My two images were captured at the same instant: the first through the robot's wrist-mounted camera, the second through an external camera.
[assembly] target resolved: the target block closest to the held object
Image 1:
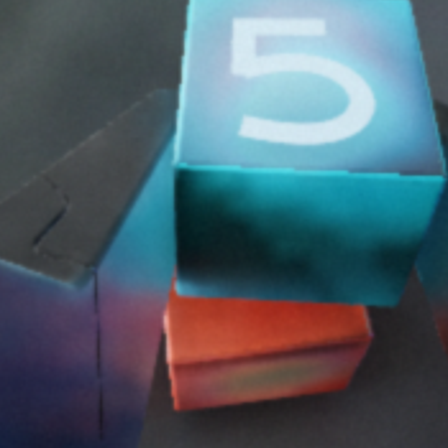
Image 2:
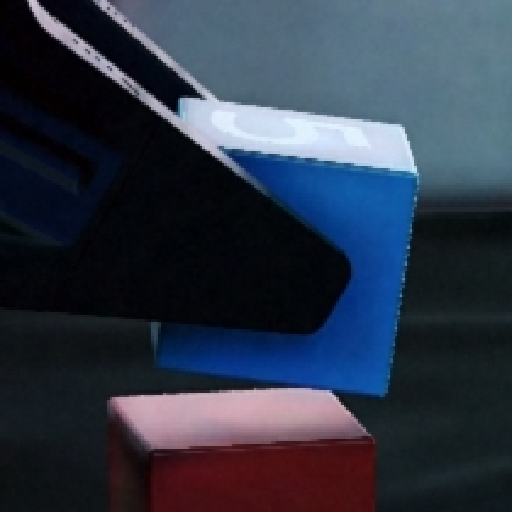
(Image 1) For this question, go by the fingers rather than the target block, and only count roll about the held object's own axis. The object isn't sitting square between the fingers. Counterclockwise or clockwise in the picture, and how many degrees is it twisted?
Clockwise, 2°
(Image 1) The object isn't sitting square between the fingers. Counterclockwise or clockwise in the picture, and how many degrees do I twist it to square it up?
Counterclockwise, 2°
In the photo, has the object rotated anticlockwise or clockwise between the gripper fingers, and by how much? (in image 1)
It has rotated 2° clockwise between the fingers.
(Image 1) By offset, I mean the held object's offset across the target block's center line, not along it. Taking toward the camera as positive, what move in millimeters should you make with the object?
3.7 mm
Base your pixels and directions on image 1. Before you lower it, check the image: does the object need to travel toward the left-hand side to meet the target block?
Yes
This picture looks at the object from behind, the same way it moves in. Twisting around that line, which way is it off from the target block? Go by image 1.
Clockwise.
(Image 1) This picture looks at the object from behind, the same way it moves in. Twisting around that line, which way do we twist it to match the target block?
Counterclockwise.
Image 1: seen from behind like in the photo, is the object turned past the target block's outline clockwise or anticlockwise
clockwise
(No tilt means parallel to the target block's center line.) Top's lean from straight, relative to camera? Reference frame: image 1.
8° away from the camera.
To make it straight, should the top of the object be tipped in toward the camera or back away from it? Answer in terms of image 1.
It should be tipped 8 degrees in toward the camera.
